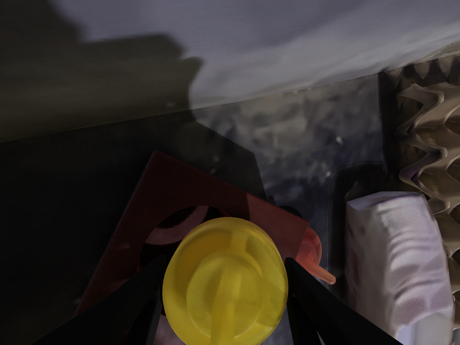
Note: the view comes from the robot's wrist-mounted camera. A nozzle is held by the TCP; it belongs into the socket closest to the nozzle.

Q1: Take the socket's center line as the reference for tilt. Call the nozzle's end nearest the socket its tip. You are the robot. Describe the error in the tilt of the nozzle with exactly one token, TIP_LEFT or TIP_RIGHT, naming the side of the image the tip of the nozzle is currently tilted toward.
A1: TIP_RIGHT
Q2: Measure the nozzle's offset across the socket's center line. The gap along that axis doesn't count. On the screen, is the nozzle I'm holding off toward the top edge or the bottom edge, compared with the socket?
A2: bottom
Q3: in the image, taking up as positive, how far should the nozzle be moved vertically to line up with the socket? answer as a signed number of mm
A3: +2.4 mm
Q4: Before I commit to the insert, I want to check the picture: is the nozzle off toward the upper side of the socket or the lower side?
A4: It's off toward the lower side in the picture.
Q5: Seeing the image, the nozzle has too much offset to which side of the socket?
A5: The right
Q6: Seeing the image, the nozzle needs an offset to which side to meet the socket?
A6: The left
